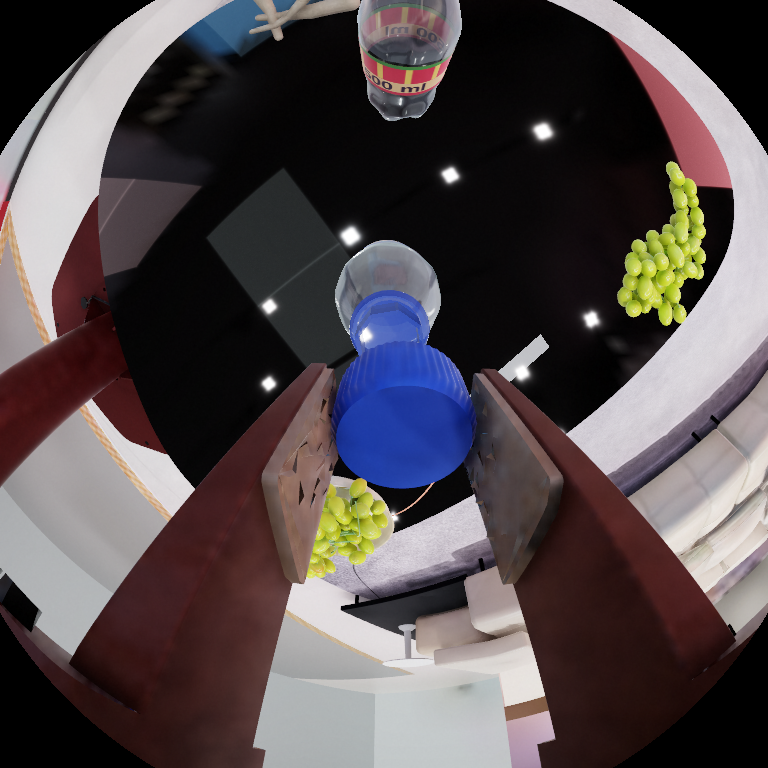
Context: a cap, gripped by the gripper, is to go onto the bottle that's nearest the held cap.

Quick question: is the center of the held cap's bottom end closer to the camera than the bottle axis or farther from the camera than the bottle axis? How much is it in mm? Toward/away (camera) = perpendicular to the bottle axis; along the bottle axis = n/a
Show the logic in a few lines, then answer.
Leading end at (402, 399), bottle at (390, 344)
Gap along the axis ≈ 37.2 mm
Pushed straight on, it lands at (396, 344)
Its miss has a component of 0.5 px farther from the camera
Scale that way ≈ 2.69 px/mm
Offset = 0.5 / 2.69 = 0.2 mm
Answer: farther, 0.2 mm
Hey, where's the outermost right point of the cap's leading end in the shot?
(464, 395)
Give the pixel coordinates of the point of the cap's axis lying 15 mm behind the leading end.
(404, 441)
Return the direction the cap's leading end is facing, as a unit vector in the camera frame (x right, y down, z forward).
[0.01, -0.51, 0.86]
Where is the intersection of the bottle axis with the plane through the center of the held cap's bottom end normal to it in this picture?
(392, 399)
